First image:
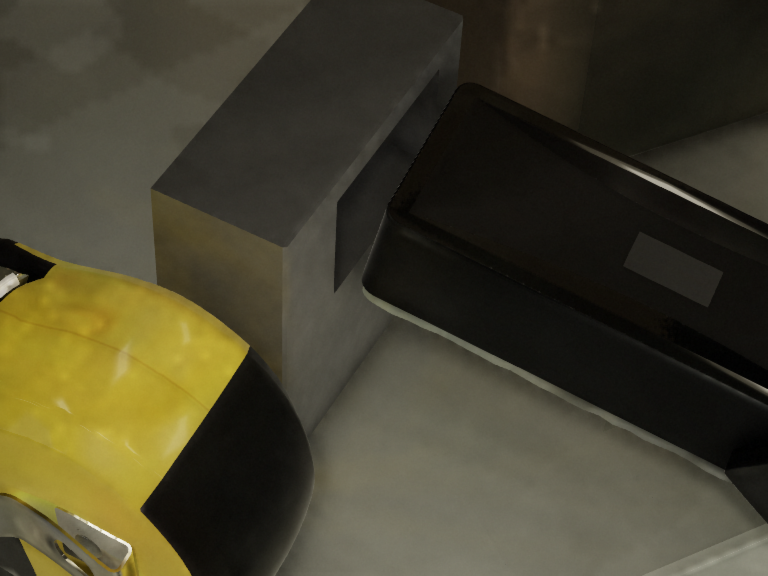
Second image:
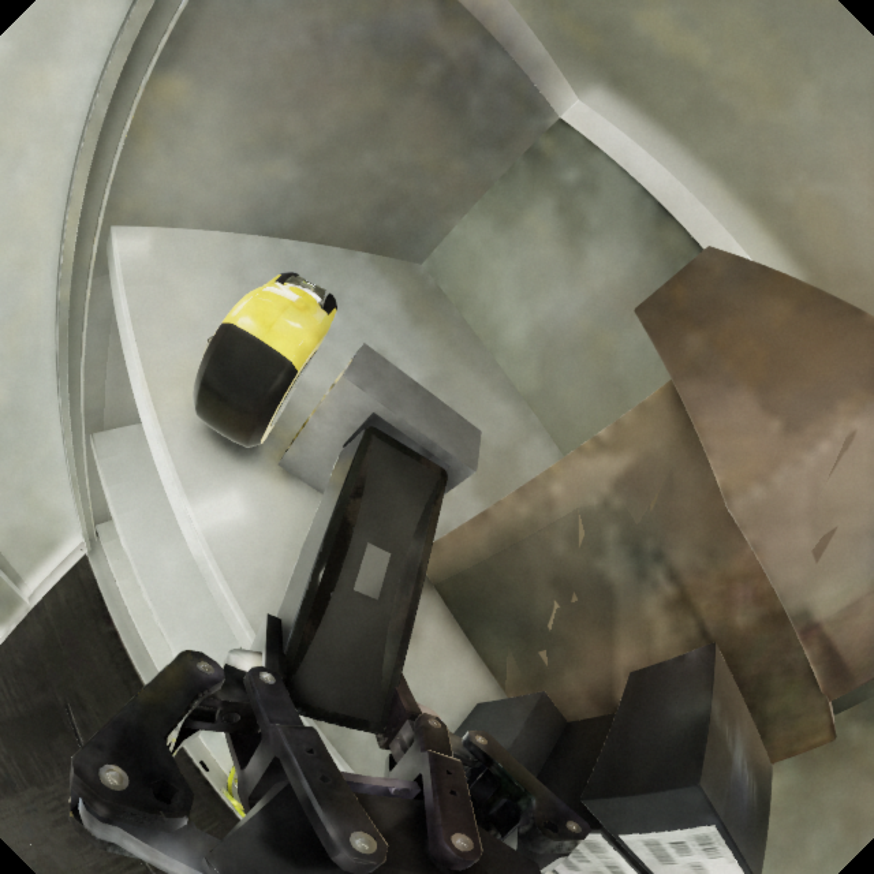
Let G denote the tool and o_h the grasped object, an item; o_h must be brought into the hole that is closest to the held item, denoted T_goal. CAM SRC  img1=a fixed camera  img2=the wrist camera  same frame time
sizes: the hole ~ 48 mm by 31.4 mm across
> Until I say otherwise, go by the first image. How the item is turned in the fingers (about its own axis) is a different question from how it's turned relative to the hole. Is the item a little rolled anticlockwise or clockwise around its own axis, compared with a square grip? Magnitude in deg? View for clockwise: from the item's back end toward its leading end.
1° clockwise
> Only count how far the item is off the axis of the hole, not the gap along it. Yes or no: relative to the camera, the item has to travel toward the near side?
No
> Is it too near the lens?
Yes
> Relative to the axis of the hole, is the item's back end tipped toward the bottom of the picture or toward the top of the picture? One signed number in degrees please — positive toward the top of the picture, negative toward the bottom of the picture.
-3
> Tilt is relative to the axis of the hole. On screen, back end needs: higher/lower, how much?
Higher, 3°
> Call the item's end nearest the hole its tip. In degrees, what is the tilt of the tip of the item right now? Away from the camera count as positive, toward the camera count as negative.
-11°
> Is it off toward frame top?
Yes
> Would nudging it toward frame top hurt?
Yes
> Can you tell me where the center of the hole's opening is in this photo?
(386, 181)
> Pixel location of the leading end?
(407, 184)
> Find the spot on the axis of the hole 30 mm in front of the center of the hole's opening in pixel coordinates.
(504, 231)
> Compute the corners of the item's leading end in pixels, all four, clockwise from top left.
(460, 78), (430, 159), (353, 291), (381, 212)
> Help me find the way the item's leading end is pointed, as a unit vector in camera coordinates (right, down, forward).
[-0.89, -0.44, 0.08]
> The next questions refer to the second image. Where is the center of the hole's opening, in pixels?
(395, 456)
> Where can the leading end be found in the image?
(393, 459)
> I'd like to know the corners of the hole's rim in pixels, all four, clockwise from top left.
(373, 411), (450, 466), (414, 495), (341, 446)
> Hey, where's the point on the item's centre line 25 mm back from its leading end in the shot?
(379, 502)
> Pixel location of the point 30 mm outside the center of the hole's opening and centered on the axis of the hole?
(380, 500)
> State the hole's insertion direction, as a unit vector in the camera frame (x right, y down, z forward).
[0.16, -0.63, 0.76]
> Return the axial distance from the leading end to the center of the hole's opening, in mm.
6
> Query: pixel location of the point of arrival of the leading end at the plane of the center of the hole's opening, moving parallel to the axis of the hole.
(396, 451)
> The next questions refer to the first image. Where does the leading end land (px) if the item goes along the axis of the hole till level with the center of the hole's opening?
(384, 174)
